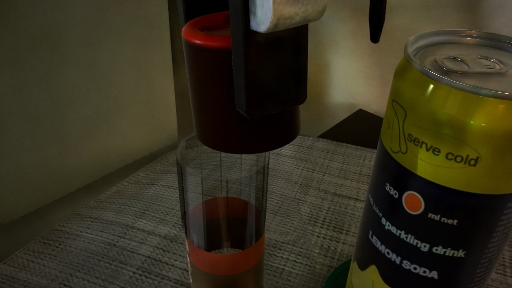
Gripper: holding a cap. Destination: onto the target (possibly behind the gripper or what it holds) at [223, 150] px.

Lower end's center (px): x=248, y=127
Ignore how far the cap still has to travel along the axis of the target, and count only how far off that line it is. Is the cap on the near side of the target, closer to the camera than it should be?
No
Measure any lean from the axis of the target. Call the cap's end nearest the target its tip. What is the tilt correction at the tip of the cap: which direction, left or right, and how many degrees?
Left, 3°
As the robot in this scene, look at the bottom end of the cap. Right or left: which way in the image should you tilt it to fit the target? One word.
left
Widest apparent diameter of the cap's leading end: 107 px
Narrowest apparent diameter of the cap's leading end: 50 px
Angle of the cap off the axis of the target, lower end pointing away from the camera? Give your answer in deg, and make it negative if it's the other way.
-4
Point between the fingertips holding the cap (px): x=240, y=88
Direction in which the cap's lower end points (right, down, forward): [0.03, 0.86, 0.50]
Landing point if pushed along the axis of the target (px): x=247, y=136
